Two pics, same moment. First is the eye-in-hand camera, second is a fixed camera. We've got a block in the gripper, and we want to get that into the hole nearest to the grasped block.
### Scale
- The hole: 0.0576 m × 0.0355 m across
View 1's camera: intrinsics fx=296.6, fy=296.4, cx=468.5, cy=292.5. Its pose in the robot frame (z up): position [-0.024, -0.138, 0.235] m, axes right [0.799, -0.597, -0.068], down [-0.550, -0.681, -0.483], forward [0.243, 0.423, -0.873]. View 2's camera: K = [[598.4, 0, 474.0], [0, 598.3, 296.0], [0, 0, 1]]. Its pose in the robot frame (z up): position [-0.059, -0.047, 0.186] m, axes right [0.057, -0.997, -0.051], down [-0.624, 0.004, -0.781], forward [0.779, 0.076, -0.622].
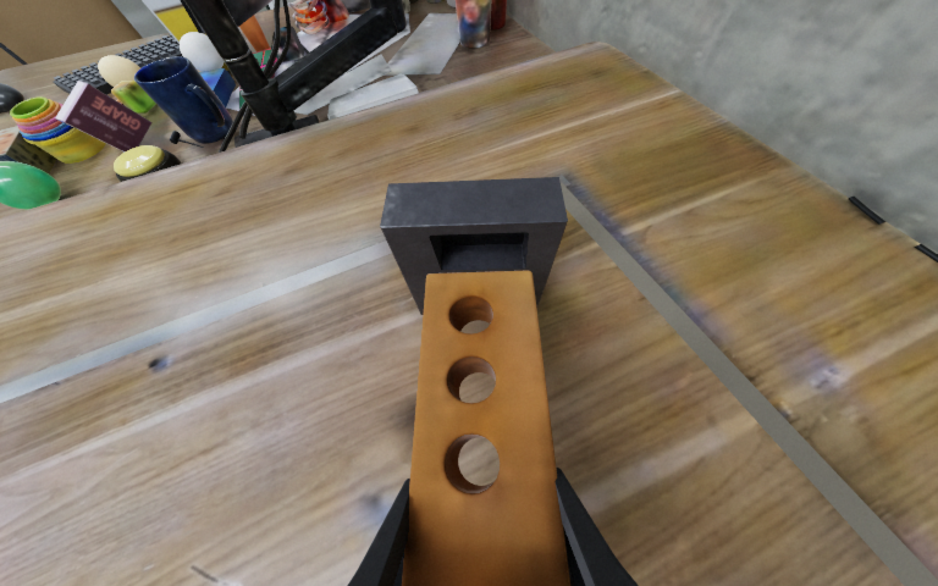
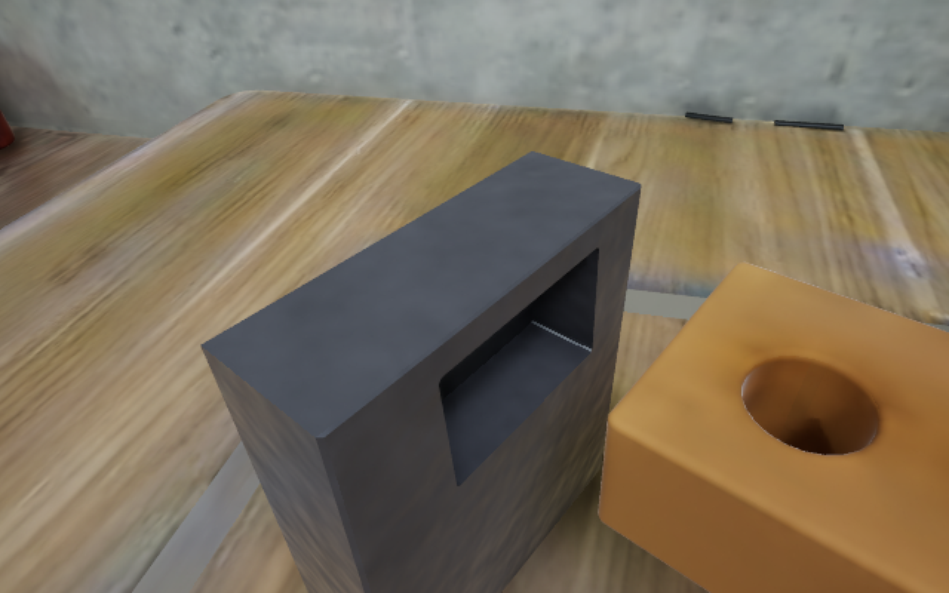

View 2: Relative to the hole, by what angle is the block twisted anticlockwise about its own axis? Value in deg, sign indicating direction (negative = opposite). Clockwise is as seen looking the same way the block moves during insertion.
1
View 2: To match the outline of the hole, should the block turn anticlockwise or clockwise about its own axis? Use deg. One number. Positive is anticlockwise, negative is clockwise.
-1
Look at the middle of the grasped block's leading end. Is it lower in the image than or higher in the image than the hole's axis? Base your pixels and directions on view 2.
higher
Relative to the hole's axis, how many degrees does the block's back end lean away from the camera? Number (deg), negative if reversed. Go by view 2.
0
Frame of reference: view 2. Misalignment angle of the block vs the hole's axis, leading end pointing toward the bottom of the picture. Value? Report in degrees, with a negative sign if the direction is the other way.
-1
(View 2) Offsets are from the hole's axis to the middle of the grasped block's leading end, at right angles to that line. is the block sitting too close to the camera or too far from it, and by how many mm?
too close to the camera, 9.9 mm
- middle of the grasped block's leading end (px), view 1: [481, 286]
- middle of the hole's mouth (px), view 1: [480, 253]
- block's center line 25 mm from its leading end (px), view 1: [482, 332]
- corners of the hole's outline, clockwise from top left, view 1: [428, 235], [532, 232], [525, 268], [438, 270]
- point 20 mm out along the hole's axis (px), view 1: [481, 281]
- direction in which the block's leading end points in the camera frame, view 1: [0.01, -0.88, 0.47]
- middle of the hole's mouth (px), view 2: [530, 362]
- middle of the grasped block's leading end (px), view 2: [669, 382]
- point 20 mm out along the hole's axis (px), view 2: [608, 404]
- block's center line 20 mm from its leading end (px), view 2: [779, 437]
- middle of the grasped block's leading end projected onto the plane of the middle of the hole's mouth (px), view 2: [532, 317]
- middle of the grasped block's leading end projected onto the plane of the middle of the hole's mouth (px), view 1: [480, 238]
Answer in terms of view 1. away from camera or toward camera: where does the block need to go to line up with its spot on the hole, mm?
away from camera, 13.5 mm
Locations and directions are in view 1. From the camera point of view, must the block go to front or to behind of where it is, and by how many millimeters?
To behind, 13.5 mm
